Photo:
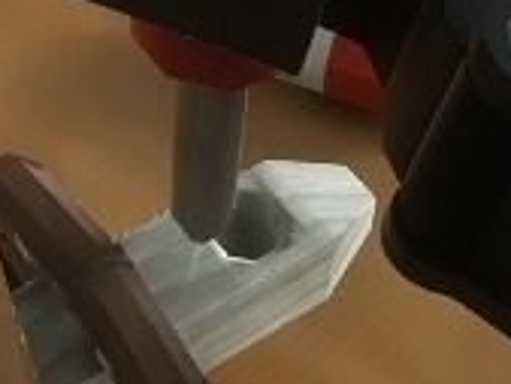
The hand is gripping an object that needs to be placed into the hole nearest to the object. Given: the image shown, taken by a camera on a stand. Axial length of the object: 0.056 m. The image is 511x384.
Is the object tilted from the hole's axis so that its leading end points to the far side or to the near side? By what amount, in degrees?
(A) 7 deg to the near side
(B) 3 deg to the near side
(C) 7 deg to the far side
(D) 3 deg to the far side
B
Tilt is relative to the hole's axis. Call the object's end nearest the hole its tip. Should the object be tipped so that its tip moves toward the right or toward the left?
Its tip should move toward the right.
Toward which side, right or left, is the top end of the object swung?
right
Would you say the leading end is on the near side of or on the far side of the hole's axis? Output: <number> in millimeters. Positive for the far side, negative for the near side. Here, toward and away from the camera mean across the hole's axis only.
-3
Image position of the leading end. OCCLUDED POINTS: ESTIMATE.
(200,235)
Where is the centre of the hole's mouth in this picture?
(247,225)
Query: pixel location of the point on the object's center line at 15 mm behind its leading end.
(209,135)
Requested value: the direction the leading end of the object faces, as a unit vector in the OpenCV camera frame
[-0.18, 0.58, 0.80]
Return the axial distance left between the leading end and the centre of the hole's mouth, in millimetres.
3
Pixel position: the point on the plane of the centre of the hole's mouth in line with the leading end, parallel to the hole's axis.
(201,251)
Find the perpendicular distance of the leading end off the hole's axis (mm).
6
